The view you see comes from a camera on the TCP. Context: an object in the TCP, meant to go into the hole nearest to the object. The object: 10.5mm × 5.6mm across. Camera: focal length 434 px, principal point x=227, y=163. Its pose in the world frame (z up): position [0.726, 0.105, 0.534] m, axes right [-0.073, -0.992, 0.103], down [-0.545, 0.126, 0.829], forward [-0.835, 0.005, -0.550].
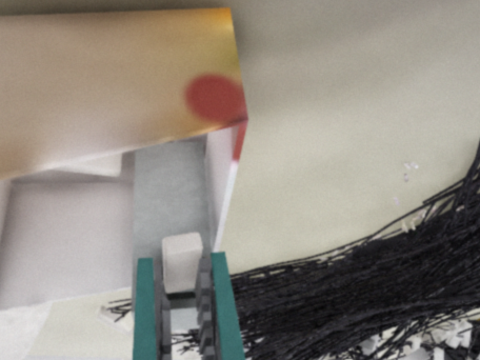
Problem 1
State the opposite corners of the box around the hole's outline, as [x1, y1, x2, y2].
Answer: [161, 277, 198, 300]

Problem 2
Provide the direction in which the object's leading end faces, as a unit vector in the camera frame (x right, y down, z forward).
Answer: [-0.11, 0.57, 0.82]

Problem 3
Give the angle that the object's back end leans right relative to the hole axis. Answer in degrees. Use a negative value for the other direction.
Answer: 1

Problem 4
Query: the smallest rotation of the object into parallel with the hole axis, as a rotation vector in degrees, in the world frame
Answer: [0, -1, 1]

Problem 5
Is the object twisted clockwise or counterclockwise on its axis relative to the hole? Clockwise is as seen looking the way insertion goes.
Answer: counterclockwise

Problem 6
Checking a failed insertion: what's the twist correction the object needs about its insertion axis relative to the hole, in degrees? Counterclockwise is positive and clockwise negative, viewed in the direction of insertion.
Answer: -9°

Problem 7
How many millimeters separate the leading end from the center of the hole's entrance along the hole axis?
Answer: 1 mm

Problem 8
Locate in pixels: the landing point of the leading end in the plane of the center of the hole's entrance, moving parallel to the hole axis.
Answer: x=180, y=283

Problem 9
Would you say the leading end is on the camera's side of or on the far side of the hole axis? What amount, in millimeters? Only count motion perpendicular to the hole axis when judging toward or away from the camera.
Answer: far side, 2 mm

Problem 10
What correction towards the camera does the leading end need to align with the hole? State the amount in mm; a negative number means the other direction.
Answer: 2

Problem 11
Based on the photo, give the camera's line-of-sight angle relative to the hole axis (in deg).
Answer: 18 degrees

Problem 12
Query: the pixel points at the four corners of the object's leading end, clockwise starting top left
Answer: x=163, y=278, x=193, y=272, x=197, y=288, x=165, y=294

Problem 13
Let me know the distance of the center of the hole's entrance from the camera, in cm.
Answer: 15.1 cm

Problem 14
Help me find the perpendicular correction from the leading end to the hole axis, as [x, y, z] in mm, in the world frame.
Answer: [0.0, 0.2, 1.6]

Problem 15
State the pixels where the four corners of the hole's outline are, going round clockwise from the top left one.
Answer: x=161, y=279, x=197, y=277, x=198, y=297, x=161, y=300

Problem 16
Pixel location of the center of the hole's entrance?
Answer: x=179, y=288

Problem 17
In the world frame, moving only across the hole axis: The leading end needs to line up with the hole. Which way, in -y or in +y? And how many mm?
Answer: 0 mm

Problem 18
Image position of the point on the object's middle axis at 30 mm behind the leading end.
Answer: x=182, y=246
